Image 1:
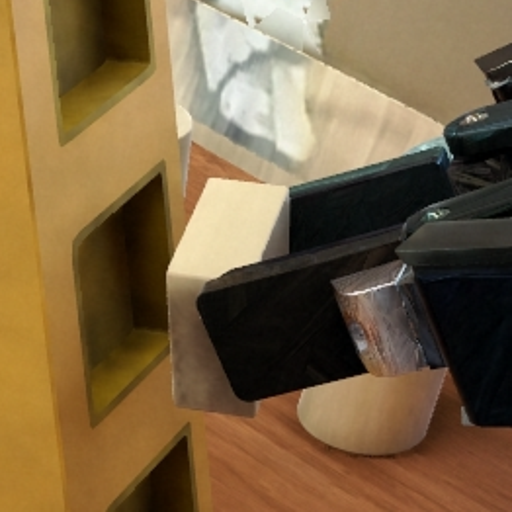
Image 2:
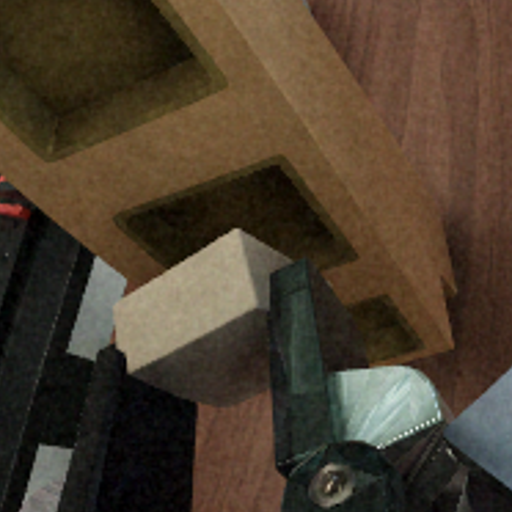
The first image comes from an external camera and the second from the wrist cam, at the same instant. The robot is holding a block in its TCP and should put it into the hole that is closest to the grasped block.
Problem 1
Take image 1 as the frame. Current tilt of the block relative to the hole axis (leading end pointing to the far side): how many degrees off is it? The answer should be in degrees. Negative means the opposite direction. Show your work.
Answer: Leading end at (190, 291)
10 mm back along its center line: (246, 298)
If it were straight, that would be at (242, 298)
The difference has a component of 4.6 px to the far side
At about 2.33 px/mm, that's 4.6 / 2.33 = 2.0 mm
Its back end leans asin(2.0 / 10) = 12° that way, so its leading end points to the near side
=> -12
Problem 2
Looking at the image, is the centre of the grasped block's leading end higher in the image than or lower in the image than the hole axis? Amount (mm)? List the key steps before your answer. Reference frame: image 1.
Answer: Leading end at (190, 291), hole at (128, 292)
Gap along the axis ≈ 13.2 mm
Pushed straight in, it lands at (123, 283)
Its miss has a component of 8.6 px toward the top of the picture
Scale that way ≈ 5.65 px/mm
Offset = 8.6 / 5.65 = 1.5 mm
=> Higher, 1.5 mm
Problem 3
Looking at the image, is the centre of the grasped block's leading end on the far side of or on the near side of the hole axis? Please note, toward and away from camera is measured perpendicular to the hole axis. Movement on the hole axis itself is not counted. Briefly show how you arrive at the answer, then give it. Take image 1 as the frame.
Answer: Image 1: leading end at (190, 291), hole at (128, 292)
Image 2: leading end at (223, 295), hole at (238, 240)
Let g be the gap along the axis, d the offset away from image 1's camera, and s the offset downward in image 1
s ≈ -1.5 mm
In image 1 it looks 10.7 mm out along the axis: 0.9 g + 0.44 d = 10.7
In image 2 it looks -2.6 mm across the axis (right is positive): 1.0 d + 0.04 s = -2.6
Solving: g = 13.1 mm, d = -2.5 mm
=> Near side
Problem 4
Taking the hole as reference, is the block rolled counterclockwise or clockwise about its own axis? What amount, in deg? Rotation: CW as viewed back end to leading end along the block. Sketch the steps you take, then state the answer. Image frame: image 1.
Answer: Across its leading end, its midline runs from (186, 222) to (194, 358)
Matched to the hole, that would run from (190, 215) to (190, 365)
So it's rolled about 9° counterclockwise
=> Counterclockwise, 9°
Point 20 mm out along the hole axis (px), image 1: (231, 305)
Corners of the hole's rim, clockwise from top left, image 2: (118, 219), (277, 163), (349, 257), (209, 297)
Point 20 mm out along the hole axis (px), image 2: (236, 332)
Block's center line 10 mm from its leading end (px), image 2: (232, 343)
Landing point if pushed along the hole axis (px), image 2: (225, 236)
